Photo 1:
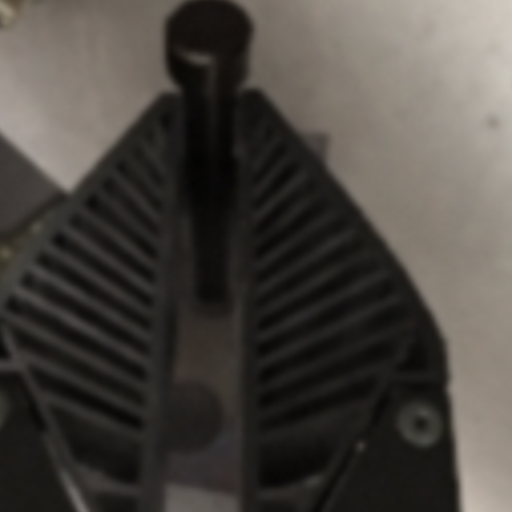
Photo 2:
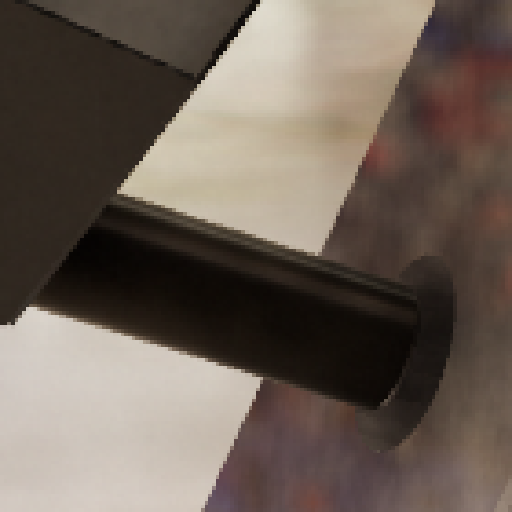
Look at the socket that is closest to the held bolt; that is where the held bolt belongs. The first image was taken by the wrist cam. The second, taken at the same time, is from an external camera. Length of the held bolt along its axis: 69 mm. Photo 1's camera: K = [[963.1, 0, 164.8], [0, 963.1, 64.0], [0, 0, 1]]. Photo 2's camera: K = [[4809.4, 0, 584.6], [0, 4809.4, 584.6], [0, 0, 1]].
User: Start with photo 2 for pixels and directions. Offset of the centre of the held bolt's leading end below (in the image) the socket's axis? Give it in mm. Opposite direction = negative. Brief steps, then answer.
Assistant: Leading end at (394, 349), socket at (404, 353)
Gap along the axis ≈ 0.8 mm
Pushed straight in, it lands at (404, 352)
Its miss has a component of 0.9 px toward the top of the picture
Scale that way ≈ 15.53 px/mm
Offset = 0.9 / 15.53 = 0.1 mm
Final answer: -0.1
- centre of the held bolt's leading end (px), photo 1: (212, 284)
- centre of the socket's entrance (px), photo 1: (212, 286)
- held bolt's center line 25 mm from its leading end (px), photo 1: (211, 209)
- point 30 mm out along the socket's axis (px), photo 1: (197, 195)
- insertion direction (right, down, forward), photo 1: [0.12, 0.66, 0.74]
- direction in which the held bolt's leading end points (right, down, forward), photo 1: [0.04, 0.67, 0.74]
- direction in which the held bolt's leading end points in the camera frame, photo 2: [0.88, 0.26, 0.41]
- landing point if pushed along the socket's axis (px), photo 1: (212, 286)
